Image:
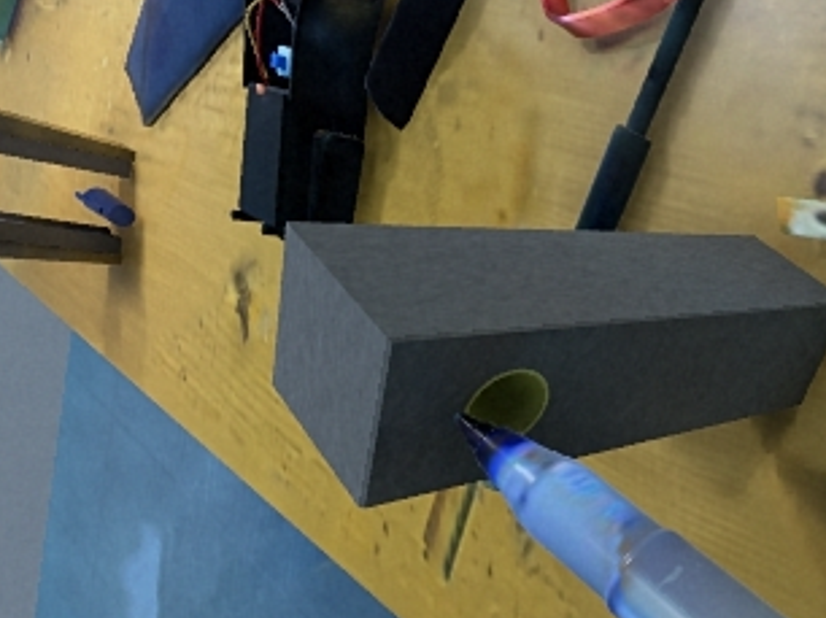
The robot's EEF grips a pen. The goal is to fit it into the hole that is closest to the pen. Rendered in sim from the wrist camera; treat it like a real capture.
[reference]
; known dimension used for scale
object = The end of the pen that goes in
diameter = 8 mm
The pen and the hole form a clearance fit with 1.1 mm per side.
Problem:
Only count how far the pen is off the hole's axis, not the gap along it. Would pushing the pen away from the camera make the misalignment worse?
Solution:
No

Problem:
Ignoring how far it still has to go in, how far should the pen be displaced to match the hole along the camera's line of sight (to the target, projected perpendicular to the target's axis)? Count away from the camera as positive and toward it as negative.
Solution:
+4.7 mm

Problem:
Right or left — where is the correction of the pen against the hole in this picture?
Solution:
Right

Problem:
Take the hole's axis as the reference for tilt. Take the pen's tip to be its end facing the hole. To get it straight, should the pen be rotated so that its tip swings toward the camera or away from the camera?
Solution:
Away from the camera

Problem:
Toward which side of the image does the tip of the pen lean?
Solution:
Left
